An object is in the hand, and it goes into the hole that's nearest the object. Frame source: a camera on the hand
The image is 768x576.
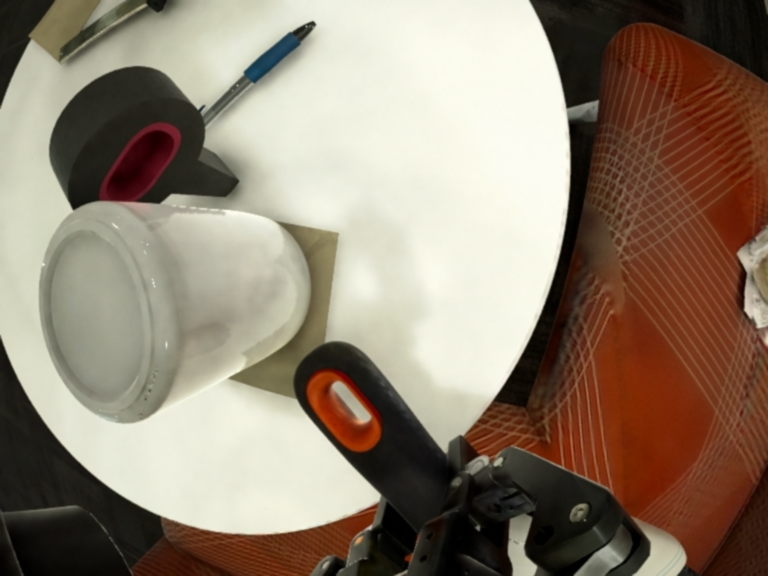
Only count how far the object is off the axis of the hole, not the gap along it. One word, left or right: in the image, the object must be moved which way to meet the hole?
left
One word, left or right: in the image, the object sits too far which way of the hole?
right
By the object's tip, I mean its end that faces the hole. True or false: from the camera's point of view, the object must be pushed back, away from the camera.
False
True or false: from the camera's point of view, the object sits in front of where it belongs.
False
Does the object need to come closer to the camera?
Yes.
